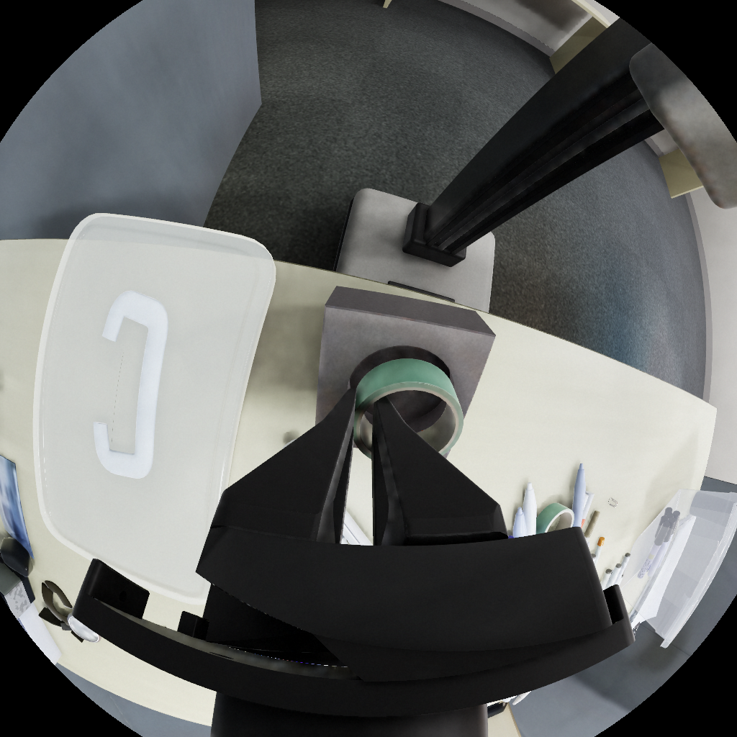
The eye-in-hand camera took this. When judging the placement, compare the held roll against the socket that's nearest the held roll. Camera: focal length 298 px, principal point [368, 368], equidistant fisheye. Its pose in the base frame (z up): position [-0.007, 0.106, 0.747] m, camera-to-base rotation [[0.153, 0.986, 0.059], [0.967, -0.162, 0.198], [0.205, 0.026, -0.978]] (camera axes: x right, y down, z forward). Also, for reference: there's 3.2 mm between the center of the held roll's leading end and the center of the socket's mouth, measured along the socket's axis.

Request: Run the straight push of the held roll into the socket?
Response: Not yet. Move the held roll 2.3 mm nearer to the camera. Then slide it straight in.

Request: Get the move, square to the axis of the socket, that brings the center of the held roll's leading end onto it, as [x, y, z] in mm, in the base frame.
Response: [-2.2, -1.2, 0.7]

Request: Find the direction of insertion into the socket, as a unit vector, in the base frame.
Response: [-0.43, 0.29, -0.85]

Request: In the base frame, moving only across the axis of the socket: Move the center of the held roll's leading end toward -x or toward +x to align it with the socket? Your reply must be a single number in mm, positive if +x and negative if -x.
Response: -2.2

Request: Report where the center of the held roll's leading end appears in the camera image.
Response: [404, 403]

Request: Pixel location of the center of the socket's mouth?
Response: [401, 394]

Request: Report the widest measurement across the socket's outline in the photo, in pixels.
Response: 107

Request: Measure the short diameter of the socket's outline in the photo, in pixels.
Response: 88

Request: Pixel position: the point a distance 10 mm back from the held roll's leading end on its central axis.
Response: [406, 418]

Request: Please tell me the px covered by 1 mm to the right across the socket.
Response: 2.3

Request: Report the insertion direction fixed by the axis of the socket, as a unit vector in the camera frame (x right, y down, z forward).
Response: [0.04, -0.49, 0.87]

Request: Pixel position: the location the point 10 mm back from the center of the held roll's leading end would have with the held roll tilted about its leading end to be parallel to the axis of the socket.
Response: [405, 418]
